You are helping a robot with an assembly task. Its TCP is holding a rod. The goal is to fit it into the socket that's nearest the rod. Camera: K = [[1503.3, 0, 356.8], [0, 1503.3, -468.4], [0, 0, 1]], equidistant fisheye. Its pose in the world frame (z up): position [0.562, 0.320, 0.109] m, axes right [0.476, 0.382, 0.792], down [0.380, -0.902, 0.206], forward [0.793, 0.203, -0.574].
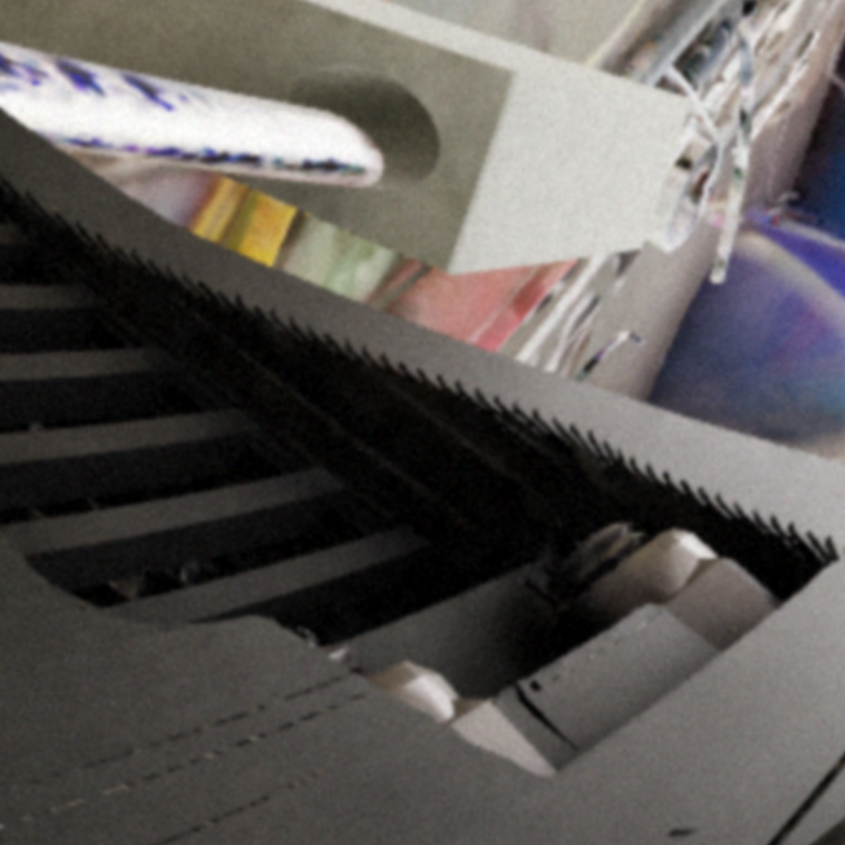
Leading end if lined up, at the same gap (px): (339, 124)
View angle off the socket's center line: 28°
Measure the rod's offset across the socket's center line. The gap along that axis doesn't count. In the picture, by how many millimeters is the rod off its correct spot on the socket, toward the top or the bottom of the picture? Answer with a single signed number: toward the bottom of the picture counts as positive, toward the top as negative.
+2.4 mm
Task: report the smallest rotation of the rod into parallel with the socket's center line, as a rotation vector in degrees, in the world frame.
[0, 6, 0]
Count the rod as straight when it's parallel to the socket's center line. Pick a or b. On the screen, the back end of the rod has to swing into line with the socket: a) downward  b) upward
a
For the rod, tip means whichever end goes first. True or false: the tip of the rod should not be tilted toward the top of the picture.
False
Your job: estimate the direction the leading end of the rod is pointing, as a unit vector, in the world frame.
[0.99, -0.01, 0.10]
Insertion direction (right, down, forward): [0.48, 0.38, 0.79]
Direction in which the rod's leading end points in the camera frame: [0.55, 0.41, 0.73]
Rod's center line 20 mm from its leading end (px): (205, 127)
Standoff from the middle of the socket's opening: 4.7 mm
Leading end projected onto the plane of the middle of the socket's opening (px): (358, 149)
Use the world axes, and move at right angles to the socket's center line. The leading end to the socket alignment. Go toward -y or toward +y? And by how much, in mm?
+y, 2.4 mm
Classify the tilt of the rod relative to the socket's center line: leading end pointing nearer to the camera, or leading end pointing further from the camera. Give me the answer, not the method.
Nearer
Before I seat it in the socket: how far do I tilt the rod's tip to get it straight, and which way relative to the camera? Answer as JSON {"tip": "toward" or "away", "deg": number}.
{"tip": "away", "deg": 5}
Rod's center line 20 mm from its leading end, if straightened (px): (221, 139)
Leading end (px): (335, 148)
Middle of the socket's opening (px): (362, 126)
